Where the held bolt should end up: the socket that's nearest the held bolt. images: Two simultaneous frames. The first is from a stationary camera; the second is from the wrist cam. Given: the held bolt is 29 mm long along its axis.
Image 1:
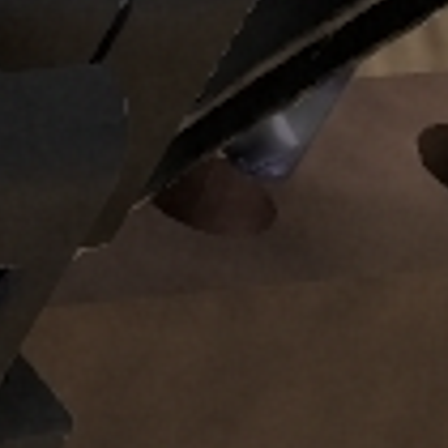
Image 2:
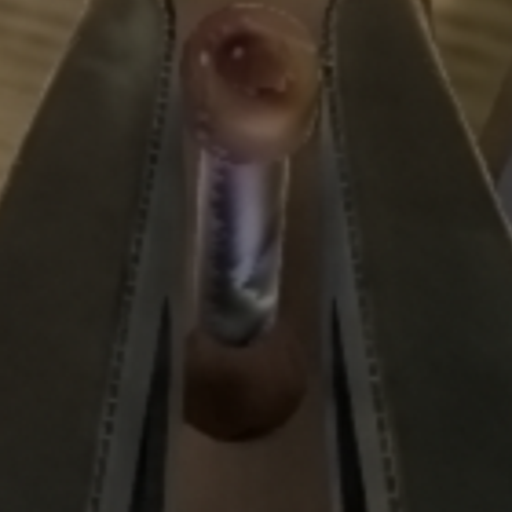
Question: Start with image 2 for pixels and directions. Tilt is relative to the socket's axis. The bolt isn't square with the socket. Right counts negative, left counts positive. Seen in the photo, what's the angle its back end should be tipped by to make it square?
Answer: 9°
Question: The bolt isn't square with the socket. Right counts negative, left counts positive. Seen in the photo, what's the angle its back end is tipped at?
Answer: -9°
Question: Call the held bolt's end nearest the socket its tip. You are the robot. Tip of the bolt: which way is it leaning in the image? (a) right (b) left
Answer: b
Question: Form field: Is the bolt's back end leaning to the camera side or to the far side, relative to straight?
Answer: The back end leans 2° to the camera side.
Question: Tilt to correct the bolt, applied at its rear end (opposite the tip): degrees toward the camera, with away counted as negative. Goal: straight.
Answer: -2°
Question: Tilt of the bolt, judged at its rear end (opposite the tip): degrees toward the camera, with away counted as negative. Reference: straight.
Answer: 2°
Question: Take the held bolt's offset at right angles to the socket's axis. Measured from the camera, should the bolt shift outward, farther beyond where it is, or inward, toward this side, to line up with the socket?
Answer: Inward
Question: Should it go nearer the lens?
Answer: Yes
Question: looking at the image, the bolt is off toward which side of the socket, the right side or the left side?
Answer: the right side
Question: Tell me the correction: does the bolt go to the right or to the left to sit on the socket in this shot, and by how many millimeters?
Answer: To the left, 0.8 millimeters
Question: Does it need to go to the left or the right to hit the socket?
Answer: left
